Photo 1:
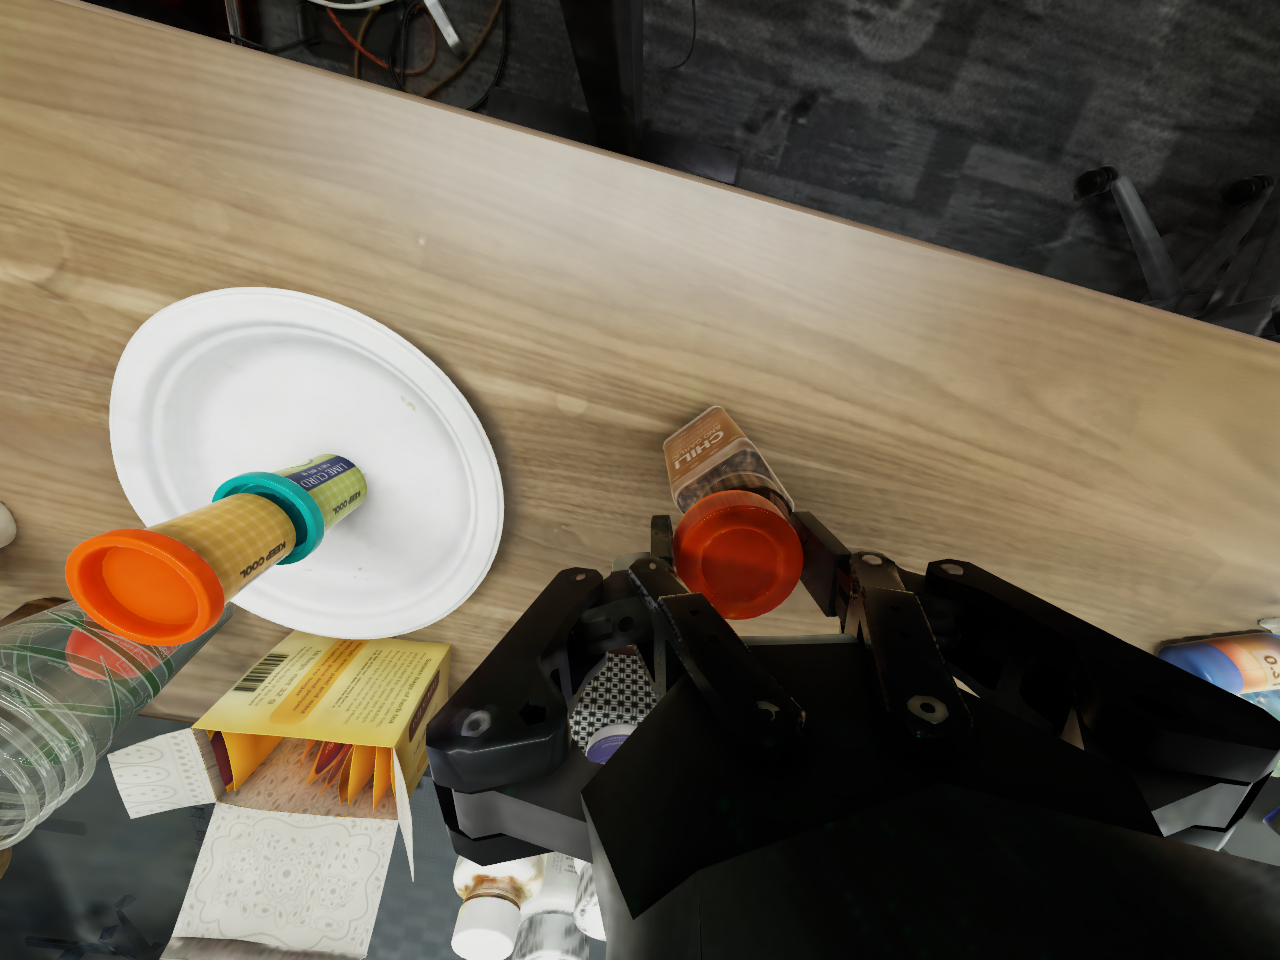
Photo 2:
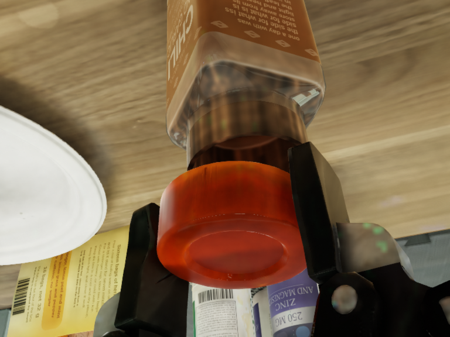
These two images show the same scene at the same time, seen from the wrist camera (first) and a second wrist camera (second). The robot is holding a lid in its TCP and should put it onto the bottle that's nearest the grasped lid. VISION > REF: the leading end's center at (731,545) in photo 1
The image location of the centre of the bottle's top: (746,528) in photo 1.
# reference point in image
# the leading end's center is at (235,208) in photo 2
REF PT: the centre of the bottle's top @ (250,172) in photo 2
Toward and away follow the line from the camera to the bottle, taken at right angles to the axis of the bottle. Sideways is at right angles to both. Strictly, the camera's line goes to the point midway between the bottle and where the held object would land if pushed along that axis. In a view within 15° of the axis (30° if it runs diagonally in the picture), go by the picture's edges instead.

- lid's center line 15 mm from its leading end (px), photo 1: (739,564)
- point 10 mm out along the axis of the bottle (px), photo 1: (752,540)
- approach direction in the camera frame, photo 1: [0.00, -0.36, 0.93]
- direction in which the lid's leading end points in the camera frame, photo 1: [0.02, -0.27, 0.96]
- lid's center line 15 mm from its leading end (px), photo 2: (236,253)
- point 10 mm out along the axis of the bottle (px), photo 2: (253,201)
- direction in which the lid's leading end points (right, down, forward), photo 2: [0.01, -0.78, 0.63]
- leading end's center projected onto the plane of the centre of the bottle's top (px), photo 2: (233,184)
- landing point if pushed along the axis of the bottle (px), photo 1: (726,535)

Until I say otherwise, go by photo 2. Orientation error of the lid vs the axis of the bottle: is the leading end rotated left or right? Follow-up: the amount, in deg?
right, 4°

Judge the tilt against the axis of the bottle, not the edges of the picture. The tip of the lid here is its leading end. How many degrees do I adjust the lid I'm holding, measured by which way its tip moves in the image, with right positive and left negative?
-4°

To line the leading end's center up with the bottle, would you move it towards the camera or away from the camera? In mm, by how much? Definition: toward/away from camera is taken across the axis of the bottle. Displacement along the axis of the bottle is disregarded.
towards, 6.1 mm

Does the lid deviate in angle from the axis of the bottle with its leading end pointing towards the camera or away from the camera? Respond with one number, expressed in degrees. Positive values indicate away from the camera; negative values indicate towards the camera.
5

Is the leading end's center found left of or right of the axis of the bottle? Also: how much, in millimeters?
left, 5.4 mm

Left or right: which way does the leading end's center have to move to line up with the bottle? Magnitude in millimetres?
right, 5.4 mm
